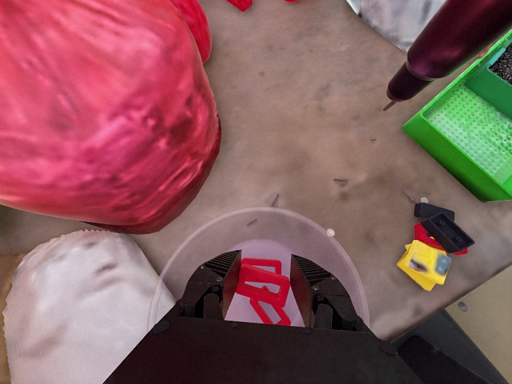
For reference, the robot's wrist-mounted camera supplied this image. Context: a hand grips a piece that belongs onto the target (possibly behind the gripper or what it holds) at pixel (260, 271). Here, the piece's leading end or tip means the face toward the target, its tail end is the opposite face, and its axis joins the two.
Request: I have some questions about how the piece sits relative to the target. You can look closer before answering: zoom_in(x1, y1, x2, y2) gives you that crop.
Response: zoom_in(210, 220, 310, 320)
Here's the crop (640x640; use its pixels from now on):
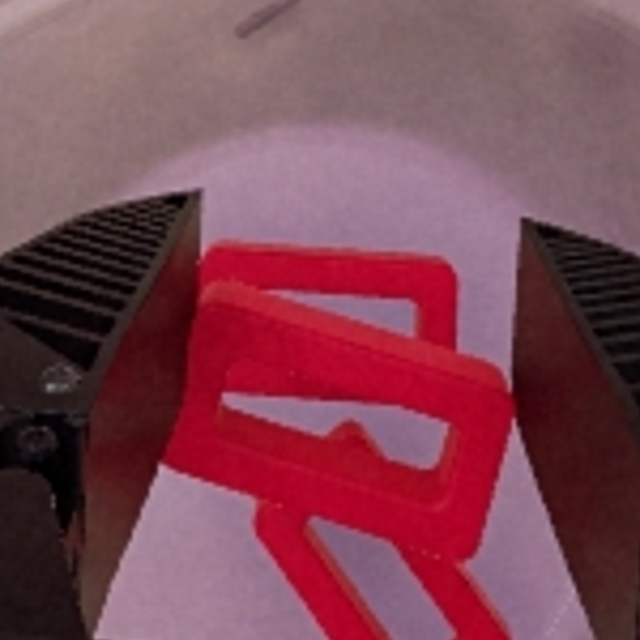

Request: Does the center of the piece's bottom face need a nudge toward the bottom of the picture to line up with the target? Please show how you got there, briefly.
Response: Leading end at (336, 399), target at (326, 328)
Gap along the axis ≈ 33.8 mm
Pushed straight on, it lands at (329, 345)
Its miss has a component of 16.9 px toward the bottom of the picture
Scale that way ≈ 6.11 px/mm
Offset = 16.9 / 6.11 = 2.8 mm
Answer: no

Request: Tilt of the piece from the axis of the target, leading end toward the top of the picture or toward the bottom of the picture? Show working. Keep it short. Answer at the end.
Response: Leading end at (336, 399)
10 mm back along its center line: (336, 429)
If it were straight, that would be at (339, 419)
The difference has a component of 9.7 px toward the bottom of the picture
At about 7.82 px/mm, that's 9.7 / 7.82 = 1.2 mm
Its tail end leans asin(1.2 / 10) = 7° that way, so its leading end points toward the top of the picture
Answer: up

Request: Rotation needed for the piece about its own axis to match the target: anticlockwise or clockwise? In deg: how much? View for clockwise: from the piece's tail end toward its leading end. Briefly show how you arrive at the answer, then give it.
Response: Across its leading end, its midline runs from (186, 351) to (488, 447)
Matched to the target, that would run from (180, 386) to (494, 412)
So it's rolled about 13° clockwise
Answer: anticlockwise, 13°

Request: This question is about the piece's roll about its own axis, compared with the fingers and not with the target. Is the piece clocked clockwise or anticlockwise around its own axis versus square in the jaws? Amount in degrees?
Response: clockwise, 12°

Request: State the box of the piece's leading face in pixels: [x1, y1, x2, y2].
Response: [163, 271, 510, 529]

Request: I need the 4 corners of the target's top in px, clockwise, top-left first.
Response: (199, 245), (461, 264), (455, 413), (188, 393)

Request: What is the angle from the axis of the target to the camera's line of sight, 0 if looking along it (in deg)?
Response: 12°

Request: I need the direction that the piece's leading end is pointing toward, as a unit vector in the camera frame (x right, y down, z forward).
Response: [0.04, 0.07, 1.00]

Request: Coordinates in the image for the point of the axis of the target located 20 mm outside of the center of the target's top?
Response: (329, 356)
